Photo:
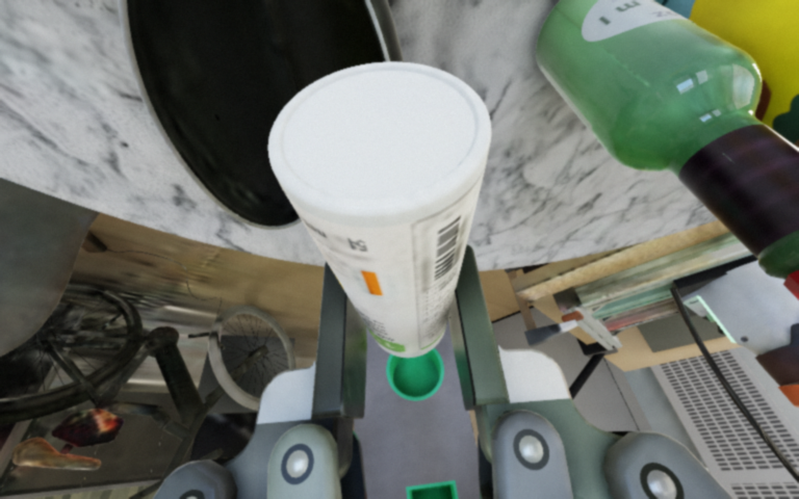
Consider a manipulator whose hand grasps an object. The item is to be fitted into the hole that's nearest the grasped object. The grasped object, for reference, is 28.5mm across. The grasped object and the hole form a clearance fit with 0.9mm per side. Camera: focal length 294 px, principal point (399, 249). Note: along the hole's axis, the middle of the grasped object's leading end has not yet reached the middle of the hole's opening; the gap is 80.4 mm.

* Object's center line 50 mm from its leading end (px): (397, 250)
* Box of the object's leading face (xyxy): [369, 281, 446, 357]
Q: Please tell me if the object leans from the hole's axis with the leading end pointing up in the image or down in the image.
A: Up
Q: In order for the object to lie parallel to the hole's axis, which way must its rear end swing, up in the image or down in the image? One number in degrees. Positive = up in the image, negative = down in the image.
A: 5
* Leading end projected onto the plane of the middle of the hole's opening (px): (414, 369)
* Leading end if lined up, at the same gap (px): (408, 316)
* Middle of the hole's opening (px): (415, 368)
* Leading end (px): (407, 317)
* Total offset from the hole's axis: 1 mm
